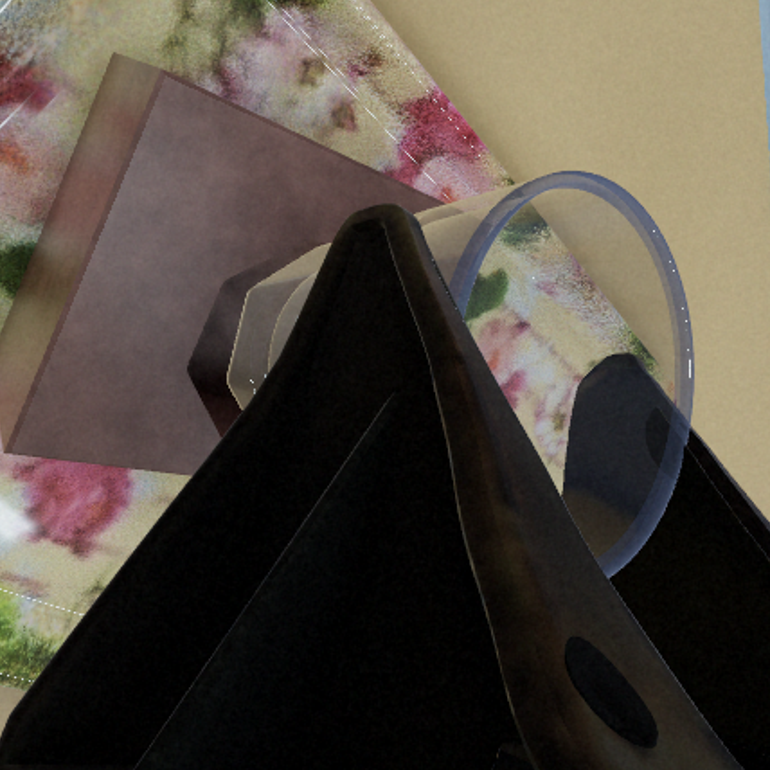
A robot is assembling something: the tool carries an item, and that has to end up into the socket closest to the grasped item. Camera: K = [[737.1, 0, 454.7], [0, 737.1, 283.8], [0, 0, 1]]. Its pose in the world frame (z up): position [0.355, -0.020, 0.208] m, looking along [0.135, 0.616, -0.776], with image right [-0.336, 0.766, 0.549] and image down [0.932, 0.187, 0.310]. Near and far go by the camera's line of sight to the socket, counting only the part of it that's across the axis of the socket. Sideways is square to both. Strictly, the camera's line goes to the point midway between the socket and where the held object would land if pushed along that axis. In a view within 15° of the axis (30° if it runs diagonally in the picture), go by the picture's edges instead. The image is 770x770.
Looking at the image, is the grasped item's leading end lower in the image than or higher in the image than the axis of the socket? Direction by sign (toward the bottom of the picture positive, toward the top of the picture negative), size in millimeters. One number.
-2
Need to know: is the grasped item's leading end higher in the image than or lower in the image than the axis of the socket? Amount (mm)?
2 mm higher
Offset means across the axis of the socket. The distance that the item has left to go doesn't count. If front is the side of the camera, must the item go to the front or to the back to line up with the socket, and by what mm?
To the back, 5 mm.
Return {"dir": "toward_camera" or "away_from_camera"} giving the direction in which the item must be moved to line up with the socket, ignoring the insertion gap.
{"dir": "away_from_camera"}
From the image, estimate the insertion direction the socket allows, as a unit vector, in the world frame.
[0.00, 0.00, -1.00]
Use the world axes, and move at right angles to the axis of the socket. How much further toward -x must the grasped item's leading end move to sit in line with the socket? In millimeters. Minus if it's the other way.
-4
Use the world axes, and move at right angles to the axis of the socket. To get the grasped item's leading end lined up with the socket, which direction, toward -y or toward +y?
+y
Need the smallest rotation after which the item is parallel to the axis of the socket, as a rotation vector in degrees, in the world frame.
[5, 21, 0]
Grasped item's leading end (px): (324, 358)
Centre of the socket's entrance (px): (305, 351)
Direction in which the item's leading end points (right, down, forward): [-0.70, 0.03, 0.71]
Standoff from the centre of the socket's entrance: 15 mm
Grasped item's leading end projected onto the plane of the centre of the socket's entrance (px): (298, 333)
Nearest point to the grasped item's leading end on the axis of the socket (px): (332, 377)
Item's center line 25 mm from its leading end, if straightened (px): (376, 407)
